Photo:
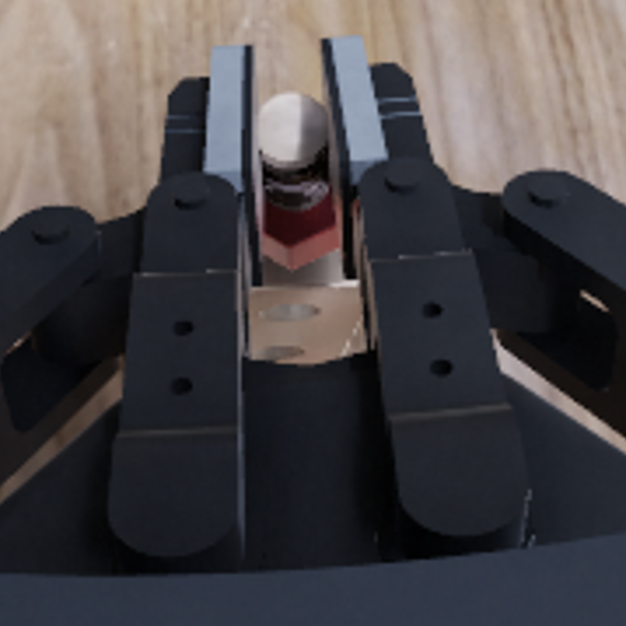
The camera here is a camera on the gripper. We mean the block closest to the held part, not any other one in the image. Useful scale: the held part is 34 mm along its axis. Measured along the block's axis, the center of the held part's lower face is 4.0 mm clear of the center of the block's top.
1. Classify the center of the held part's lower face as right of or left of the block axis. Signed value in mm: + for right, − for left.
0.3
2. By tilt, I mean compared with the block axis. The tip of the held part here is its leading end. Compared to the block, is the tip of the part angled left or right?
Right.
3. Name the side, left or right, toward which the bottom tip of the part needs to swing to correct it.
left
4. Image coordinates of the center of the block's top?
[292, 211]
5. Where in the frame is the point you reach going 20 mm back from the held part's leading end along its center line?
[293, 160]
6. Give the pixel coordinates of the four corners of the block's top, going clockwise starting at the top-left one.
[207, 140], [366, 135], [382, 284], [213, 291]
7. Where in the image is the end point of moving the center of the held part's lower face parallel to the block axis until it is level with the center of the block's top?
[294, 213]
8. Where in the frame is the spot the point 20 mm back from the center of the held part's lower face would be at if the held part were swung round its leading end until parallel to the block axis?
[307, 161]
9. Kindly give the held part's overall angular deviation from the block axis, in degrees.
7
